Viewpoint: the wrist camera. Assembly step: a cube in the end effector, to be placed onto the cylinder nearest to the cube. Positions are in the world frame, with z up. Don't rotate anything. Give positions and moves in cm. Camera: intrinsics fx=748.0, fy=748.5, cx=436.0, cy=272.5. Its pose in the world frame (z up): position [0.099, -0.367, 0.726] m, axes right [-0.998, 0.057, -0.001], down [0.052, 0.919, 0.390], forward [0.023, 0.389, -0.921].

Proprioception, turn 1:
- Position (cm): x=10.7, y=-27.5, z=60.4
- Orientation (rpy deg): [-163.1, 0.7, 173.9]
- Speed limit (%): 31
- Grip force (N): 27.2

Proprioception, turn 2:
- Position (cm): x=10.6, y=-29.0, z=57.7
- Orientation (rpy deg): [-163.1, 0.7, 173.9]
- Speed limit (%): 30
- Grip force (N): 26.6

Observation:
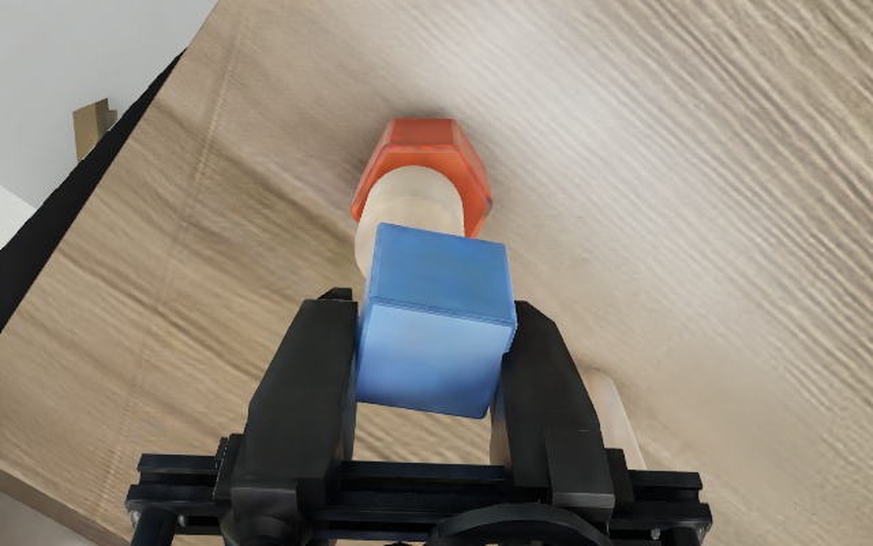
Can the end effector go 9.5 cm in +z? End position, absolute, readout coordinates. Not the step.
x=10.6, y=-29.0, z=67.2
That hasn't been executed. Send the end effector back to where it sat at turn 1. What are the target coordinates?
x=10.7, y=-27.5, z=60.4
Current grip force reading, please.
26.6 N
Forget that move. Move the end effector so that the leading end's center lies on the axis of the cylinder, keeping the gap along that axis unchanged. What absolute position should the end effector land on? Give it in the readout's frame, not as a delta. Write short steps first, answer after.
Now at x=10.6, y=-29.0, z=57.7
Move by x=0.6, y=0.0, z=0.0
x: 10.6 + 0.6 = 11.2
y: -29.0 + 0.0 = -29.0
z: 57.7 + 0.0 = 57.7
=> x=11.2, y=-29.0, z=57.7
